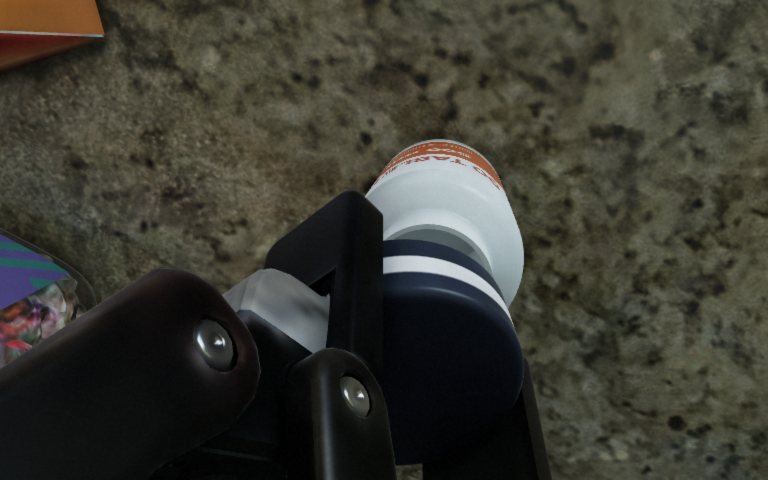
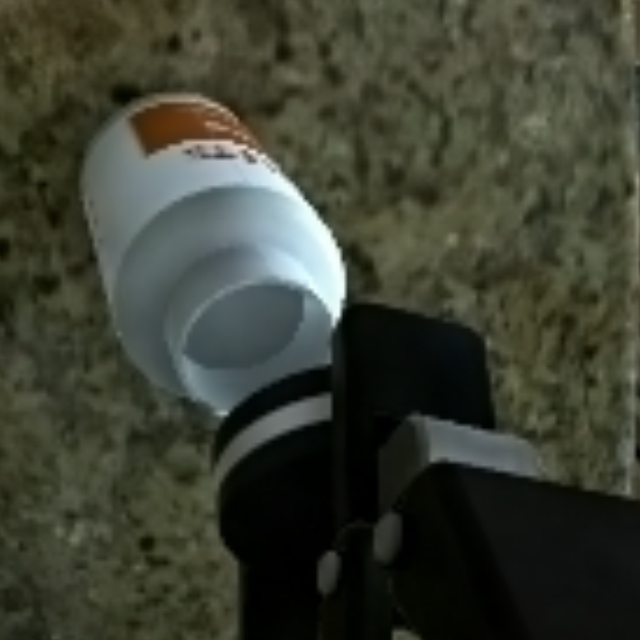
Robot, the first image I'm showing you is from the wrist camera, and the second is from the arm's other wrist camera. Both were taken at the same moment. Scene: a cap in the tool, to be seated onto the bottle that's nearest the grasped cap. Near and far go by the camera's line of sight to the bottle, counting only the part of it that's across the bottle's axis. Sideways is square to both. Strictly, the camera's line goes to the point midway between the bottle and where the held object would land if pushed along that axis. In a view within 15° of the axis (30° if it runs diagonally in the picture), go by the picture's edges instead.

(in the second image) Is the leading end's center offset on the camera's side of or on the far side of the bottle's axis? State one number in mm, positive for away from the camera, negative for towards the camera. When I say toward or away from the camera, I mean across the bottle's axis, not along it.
-5

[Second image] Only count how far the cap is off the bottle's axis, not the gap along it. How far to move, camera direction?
5 mm away from the camera.

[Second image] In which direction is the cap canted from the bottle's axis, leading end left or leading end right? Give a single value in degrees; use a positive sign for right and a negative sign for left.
15

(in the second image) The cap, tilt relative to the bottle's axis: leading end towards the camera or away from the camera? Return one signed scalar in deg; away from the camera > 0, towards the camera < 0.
-14

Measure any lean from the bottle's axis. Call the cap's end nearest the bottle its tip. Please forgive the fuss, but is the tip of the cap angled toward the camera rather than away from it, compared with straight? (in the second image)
Yes

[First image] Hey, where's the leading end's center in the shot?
[397, 330]

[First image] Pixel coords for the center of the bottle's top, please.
[428, 287]

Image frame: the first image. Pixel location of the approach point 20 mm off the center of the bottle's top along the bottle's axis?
[424, 317]

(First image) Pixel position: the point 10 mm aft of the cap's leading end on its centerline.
[402, 369]

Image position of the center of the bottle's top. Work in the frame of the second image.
[257, 351]

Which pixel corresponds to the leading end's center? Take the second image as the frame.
[338, 444]

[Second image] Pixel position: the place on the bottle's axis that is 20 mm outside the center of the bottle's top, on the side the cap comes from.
[285, 406]

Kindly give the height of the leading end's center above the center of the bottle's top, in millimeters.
42 mm

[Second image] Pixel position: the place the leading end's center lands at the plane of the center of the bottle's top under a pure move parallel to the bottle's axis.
[269, 319]

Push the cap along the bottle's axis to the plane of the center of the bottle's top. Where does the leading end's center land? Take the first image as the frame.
[412, 263]

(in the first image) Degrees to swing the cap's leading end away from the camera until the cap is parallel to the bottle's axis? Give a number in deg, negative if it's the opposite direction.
16

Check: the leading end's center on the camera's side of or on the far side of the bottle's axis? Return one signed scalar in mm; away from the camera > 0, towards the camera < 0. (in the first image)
-5

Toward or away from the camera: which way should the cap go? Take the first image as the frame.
Away from the camera

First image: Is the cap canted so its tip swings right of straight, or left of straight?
Left

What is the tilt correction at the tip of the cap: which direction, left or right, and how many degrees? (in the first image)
Right, 12°
